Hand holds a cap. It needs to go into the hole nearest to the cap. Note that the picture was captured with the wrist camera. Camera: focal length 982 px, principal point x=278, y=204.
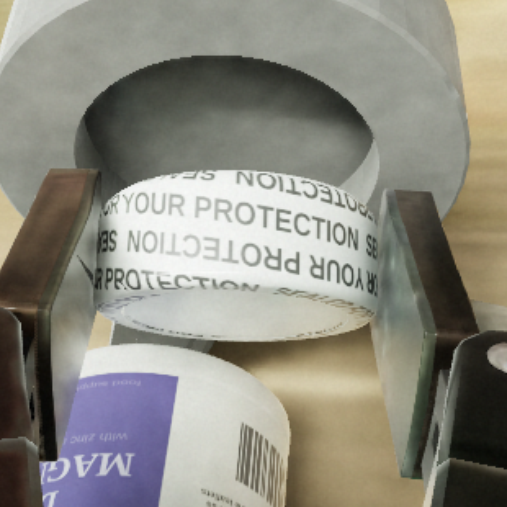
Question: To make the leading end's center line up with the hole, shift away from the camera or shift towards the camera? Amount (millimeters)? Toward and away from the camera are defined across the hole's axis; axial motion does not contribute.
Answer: Away, 1 mm
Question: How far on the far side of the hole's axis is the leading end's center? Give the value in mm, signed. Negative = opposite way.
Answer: -1
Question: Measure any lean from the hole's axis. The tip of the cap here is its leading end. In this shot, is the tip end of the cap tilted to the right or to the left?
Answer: It's tilted to the left.
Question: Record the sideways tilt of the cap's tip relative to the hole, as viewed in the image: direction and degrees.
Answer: Left, 2°
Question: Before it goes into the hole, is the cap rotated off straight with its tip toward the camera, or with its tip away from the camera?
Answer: It's rotated with its tip toward the camera.
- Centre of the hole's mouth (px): x=226, y=169
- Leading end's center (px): x=239, y=213
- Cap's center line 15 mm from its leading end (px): x=235, y=315
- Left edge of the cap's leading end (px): x=103, y=207
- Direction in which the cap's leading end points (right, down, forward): [0.02, -0.95, 0.32]
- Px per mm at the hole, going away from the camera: 4.4
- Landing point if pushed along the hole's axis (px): x=242, y=167
